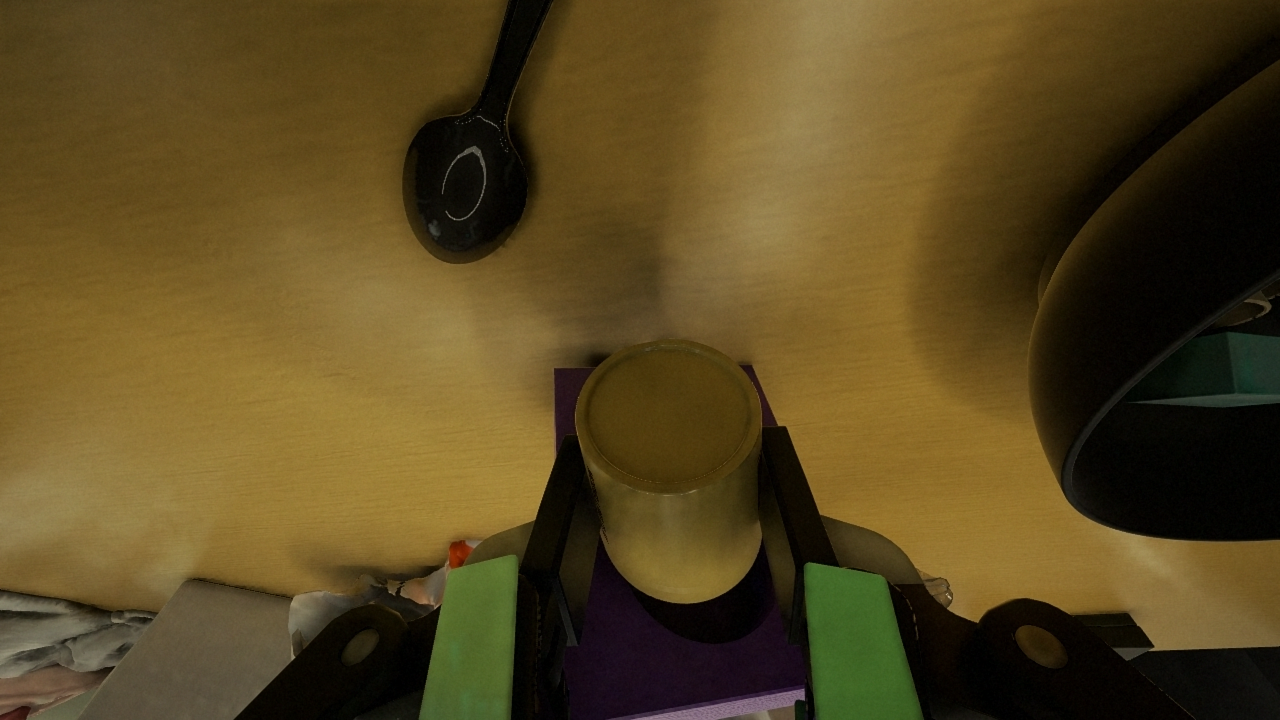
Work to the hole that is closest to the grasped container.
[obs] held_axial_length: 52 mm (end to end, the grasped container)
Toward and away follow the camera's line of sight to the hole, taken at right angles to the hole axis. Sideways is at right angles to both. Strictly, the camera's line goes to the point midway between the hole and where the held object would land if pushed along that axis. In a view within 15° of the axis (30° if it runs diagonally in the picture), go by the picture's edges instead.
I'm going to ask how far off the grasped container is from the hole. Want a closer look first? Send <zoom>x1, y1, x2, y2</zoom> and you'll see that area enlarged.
<zoom>560, 330, 920, 690</zoom>
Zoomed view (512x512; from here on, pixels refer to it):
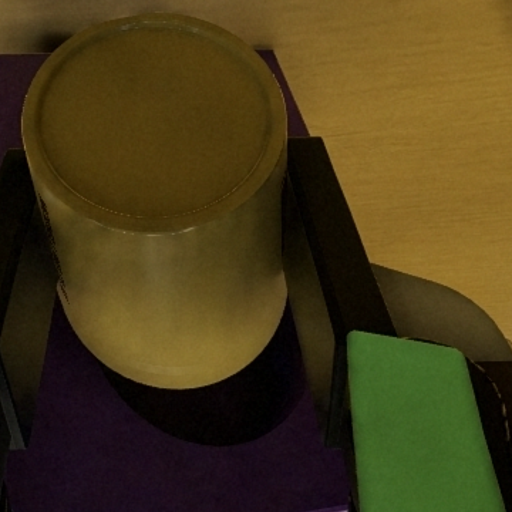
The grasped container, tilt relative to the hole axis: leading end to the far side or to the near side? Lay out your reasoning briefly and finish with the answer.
Leading end at (169, 259)
50 mm back along its center line: (150, 107)
If it were straight, that would be at (239, 102)
The difference has a component of 37.8 px to the near side
At about 5.34 px/mm, that's 37.8 / 5.34 = 7.1 mm
Its rear end leans asin(7.1 / 50) = 8° that way, so its leading end points to the far side
Final answer: far side
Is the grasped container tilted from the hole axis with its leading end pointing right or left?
right
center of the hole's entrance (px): (198, 307)
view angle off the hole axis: 26 deg
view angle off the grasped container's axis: 24 deg
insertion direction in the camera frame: [-0.14, 0.69, 0.71]
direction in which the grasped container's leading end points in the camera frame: [0.12, 0.68, 0.73]
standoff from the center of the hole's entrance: 12.1 mm
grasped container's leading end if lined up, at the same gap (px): (213, 282)
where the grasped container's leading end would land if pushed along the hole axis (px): (157, 285)
